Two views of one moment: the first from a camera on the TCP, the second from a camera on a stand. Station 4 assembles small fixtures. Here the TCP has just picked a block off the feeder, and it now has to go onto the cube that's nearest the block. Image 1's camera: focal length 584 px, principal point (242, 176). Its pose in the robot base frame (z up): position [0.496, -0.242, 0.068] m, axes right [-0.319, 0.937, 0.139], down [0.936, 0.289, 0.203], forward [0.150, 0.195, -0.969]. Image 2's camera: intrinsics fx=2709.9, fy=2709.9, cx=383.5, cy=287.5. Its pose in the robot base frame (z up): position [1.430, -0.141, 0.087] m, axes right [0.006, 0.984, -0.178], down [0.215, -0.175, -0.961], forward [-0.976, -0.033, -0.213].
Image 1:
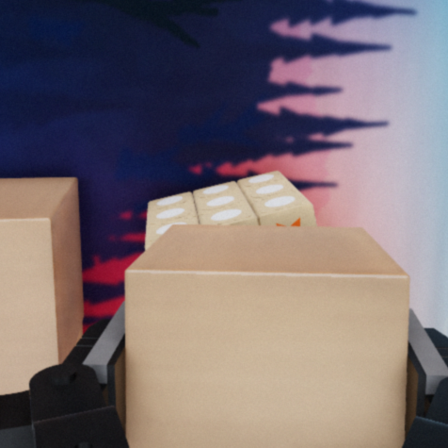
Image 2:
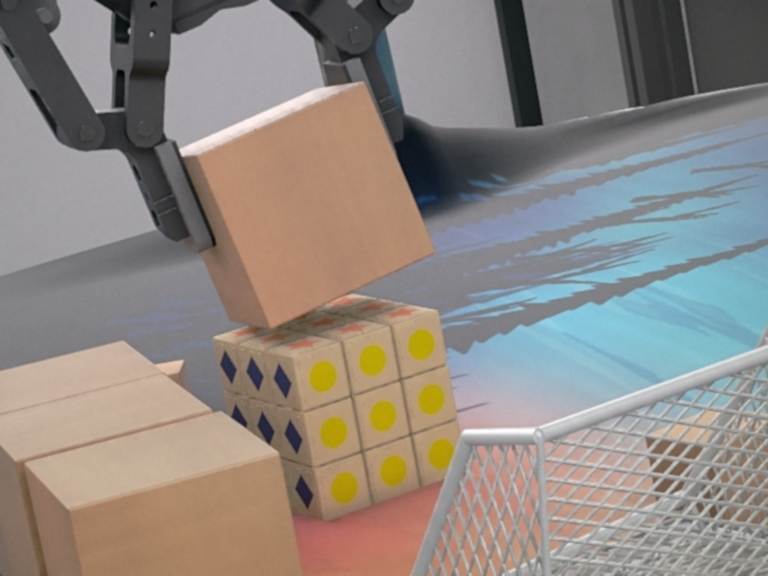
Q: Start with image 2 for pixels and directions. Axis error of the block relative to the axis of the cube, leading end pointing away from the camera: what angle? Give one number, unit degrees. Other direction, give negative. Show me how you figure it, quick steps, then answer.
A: If it were straight, the block would be seen about 78° from end-on
It's seen about 82° from end-on
Its back end leans 82 - 78 = 4° farther from the camera, so its leading end points closer to the camera
So: -4

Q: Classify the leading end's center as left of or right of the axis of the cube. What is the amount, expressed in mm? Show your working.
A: Leading end at (330, 288), cube at (323, 322)
Gap along the axis ≈ 10.8 mm
Pushed straight on, it lands at (336, 319)
Its miss has a component of 13.2 px right
Scale that way ≈ 3.05 px/mm
Offset = 13.2 / 3.05 = 4.3 mm
So: Right, 4.3 mm

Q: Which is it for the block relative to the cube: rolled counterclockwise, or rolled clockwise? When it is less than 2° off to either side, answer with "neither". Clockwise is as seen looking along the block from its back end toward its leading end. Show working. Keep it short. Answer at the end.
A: Across its leading end, its midline runs from (249, 325) to (410, 251)
Matched to the cube, that would run from (256, 325) to (402, 251)
So it's rolled about 13° clockwise
So: Clockwise

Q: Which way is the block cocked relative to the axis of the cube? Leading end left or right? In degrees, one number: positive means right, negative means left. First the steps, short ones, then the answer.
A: Leading end at (330, 288)
50 mm back along its center line: (270, 147)
If it were straight, that would be at (302, 139)
The difference has a component of 32.6 px left
At about 3.09 px/mm, that's 32.6 / 3.09 = 10.6 mm
Its back end leans asin(10.6 / 50) = 12° that way, so its leading end points right
So: 12
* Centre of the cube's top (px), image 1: (247, 302)
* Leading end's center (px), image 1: (265, 319)
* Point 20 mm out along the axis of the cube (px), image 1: (257, 330)
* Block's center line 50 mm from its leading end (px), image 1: (264, 390)
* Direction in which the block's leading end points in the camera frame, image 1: [0.05, -0.08, 1.00]
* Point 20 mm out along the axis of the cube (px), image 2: (312, 263)
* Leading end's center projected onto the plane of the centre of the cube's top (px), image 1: (260, 305)

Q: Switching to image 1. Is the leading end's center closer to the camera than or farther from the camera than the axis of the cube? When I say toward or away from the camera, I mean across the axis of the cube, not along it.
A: Farther

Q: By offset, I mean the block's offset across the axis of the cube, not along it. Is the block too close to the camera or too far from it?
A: Too far

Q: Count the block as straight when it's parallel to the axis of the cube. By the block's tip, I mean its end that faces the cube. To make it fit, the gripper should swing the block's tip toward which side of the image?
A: Left

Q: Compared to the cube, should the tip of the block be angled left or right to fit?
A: Left.
